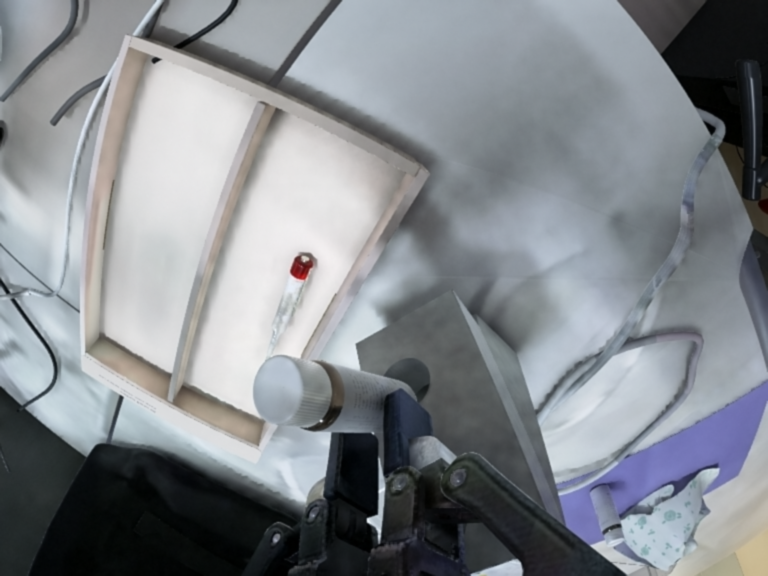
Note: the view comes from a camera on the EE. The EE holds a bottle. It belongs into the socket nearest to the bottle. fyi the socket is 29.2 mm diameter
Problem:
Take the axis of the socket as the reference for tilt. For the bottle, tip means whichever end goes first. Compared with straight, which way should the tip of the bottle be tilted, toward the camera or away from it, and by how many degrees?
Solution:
Toward the camera, 11.1°
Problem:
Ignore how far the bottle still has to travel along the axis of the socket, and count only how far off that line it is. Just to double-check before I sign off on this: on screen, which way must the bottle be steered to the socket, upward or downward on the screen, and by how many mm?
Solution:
Upward, 11.5 mm
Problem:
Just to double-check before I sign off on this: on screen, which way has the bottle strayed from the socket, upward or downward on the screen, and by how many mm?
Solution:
Downward, 11.5 mm
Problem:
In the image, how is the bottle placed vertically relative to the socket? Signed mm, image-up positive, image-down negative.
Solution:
-11.5 mm
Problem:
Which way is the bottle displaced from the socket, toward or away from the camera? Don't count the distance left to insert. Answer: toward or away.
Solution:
toward
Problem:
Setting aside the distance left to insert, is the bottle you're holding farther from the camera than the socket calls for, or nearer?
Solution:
Nearer
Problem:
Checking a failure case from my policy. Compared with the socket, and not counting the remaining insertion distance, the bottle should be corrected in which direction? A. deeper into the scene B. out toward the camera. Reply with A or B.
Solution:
A
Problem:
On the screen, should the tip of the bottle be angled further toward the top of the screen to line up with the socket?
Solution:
No
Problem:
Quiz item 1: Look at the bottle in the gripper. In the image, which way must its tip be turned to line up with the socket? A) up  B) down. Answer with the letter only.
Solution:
B
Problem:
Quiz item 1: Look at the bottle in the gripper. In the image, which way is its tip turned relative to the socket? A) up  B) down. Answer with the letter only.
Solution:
A
